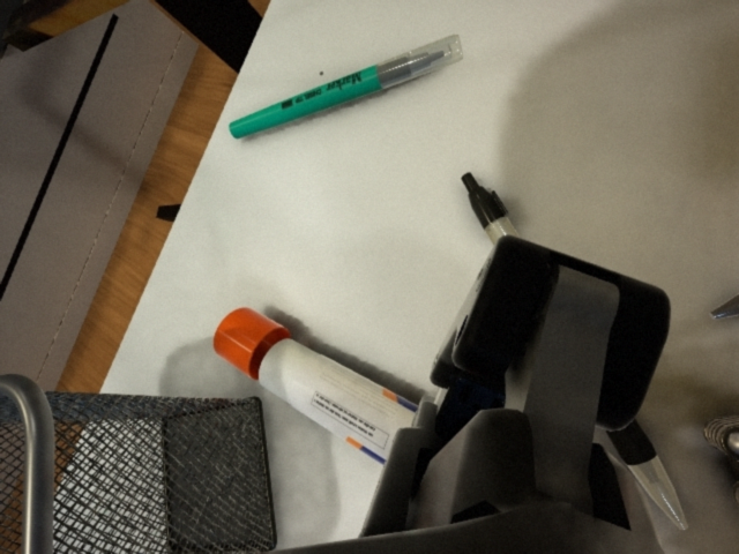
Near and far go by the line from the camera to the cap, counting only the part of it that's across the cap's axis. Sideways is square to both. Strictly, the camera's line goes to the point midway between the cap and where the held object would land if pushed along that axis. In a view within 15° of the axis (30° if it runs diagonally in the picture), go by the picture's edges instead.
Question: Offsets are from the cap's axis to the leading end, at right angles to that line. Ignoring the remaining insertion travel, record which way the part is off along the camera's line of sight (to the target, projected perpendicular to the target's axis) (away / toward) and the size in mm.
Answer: Away, 2.4 mm
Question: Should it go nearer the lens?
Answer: Yes
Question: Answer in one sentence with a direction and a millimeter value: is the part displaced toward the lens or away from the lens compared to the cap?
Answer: It is displaced 2.4 mm away from the lens.
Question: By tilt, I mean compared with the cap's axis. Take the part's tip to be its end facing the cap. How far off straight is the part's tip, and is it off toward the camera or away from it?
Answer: 4°, away from the camera
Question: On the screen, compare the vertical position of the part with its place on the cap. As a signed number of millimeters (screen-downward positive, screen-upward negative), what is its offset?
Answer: +1.7 mm
